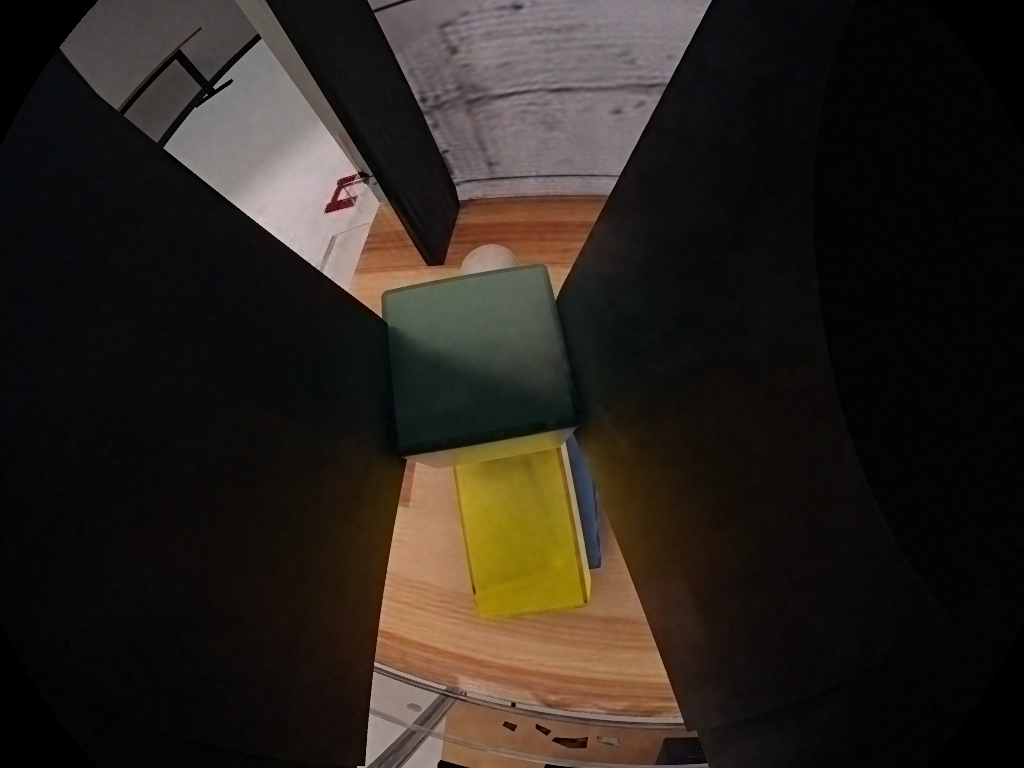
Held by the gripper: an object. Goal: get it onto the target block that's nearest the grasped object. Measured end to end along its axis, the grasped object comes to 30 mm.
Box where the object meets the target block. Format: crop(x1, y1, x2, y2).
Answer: crop(160, 140, 770, 750)
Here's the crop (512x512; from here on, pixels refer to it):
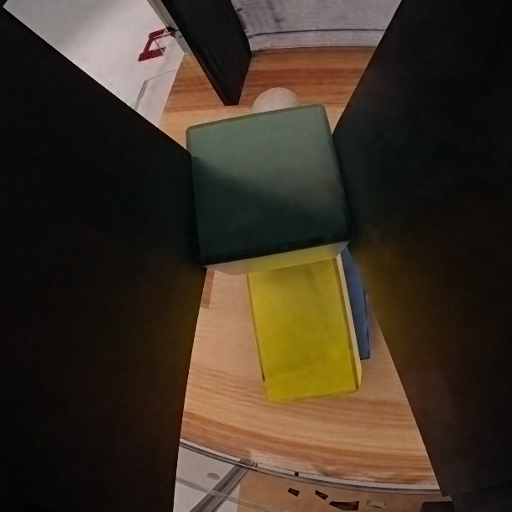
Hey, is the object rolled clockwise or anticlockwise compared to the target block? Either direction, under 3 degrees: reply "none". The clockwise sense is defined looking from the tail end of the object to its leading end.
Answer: none
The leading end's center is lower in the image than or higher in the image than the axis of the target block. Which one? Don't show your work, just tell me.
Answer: Higher
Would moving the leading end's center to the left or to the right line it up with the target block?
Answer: Right
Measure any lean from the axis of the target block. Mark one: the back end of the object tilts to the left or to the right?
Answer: right
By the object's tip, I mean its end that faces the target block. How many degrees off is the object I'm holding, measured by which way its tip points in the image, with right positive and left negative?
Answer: -11.4°
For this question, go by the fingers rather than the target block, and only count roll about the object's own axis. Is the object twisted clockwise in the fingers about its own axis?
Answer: No
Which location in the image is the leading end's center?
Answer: [275, 215]
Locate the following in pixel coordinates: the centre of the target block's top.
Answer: [295, 304]
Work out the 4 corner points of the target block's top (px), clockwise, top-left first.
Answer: [237, 220], [324, 200], [360, 392], [265, 403]
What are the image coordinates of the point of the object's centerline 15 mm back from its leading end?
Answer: [270, 199]
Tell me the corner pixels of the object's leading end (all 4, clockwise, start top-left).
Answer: [217, 175], [317, 157], [338, 257], [230, 276]
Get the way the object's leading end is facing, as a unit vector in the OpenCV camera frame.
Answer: [0.01, 0.27, 0.96]
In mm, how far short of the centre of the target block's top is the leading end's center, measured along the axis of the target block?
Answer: Hard to tell from nearly end-on: roughly 12 to 23 mm. A side view would help.
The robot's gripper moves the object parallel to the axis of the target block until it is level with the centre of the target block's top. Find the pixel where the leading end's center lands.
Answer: [287, 226]
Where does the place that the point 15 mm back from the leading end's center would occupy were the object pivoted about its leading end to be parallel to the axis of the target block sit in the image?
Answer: [258, 198]
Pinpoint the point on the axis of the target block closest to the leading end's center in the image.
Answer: [284, 305]
